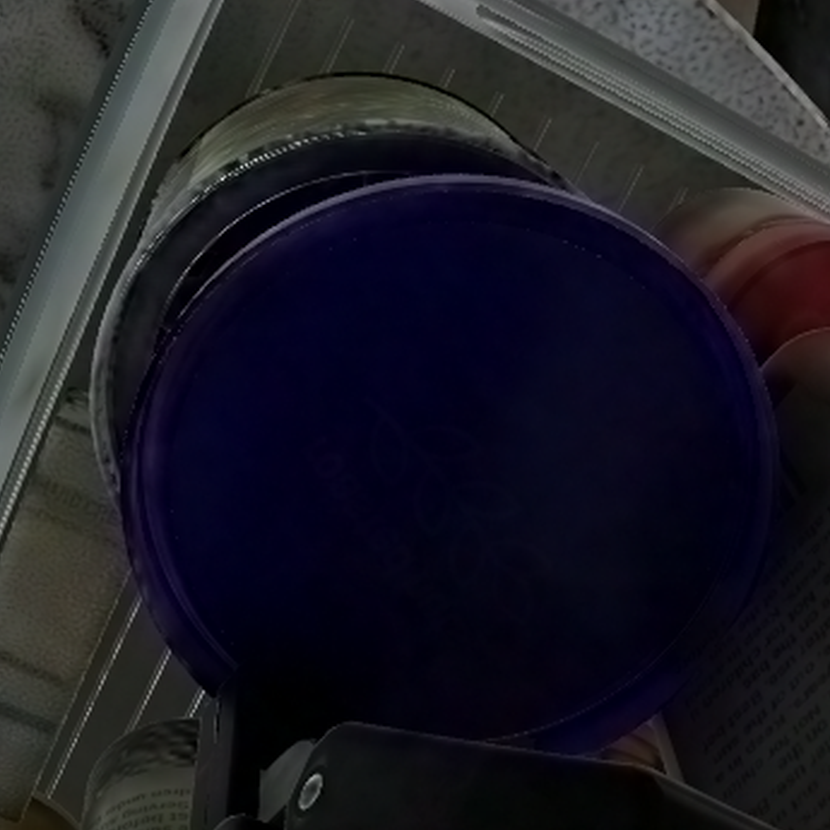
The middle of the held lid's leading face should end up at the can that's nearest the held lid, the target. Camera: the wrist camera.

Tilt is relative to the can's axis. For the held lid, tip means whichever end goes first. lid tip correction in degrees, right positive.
-3

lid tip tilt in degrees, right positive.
3

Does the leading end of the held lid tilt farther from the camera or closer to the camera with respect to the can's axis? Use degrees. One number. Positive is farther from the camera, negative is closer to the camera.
3

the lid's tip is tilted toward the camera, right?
no

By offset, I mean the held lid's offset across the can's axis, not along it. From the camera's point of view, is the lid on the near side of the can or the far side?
The far side.

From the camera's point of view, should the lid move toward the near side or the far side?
Toward the near side.
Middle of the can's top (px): [384, 414]
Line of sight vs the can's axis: 22°
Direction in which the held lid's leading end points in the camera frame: [-0.07, -0.26, 0.96]
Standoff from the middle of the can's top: 18 mm
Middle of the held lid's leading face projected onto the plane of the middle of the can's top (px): [433, 439]
